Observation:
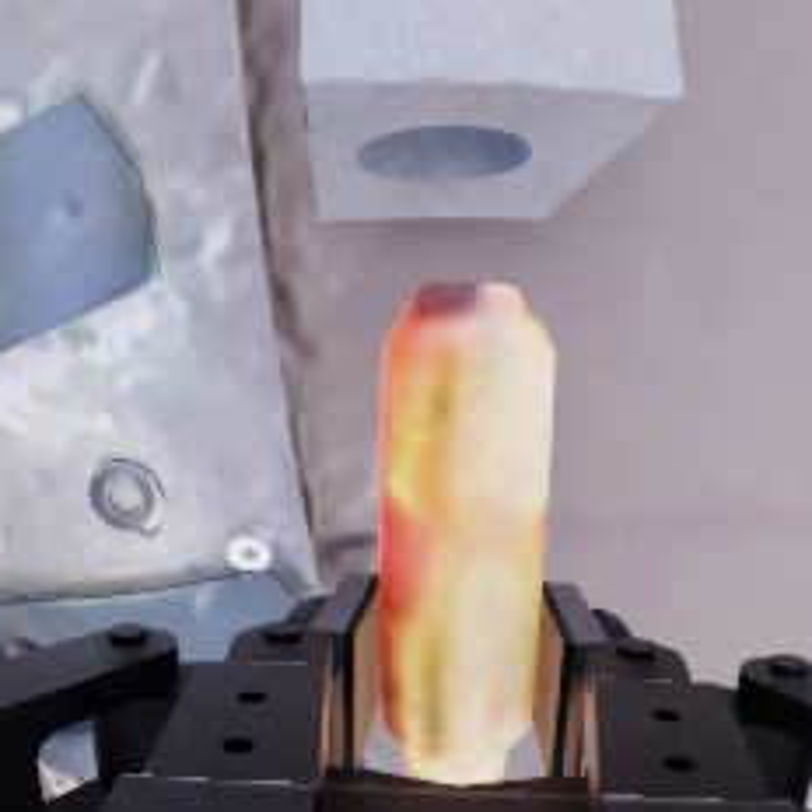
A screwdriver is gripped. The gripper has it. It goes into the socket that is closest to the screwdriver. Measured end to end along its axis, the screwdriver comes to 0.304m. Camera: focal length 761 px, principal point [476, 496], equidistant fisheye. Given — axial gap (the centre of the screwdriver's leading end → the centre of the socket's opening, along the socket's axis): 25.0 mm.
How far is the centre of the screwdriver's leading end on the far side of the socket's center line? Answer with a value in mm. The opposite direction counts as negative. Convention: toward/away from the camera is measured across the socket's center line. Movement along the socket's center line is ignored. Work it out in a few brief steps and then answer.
Leading end at [471, 290], socket at [443, 156]
Gap along the axis ≈ 25.0 mm
Pushed straight in, it lands at [465, 145]
Its miss has a component of 10.7 px closer to the camera
Scale that way ≈ 1.86 px/mm
Offset = 10.7 / 1.86 = 5.8 mm
Answer: -5.8
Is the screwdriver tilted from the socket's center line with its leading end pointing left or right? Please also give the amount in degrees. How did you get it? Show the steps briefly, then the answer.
Leading end at [471, 290]
50 mm back along its center line: [458, 595]
If it were straight, that would be at [482, 595]
The difference has a component of 23.5 px left
At about 6.02 px/mm, that's 23.5 / 6.02 = 3.9 mm
Its tail end leans asin(3.9 / 50) = 4° that way, so its leading end points right
Answer: 4 degrees right
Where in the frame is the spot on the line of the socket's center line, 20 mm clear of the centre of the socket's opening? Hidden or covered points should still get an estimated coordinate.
[447, 267]
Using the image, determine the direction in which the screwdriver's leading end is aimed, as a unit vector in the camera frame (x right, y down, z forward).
[0.04, -0.99, -0.12]
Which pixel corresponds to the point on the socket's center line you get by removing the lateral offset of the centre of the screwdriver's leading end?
[448, 296]
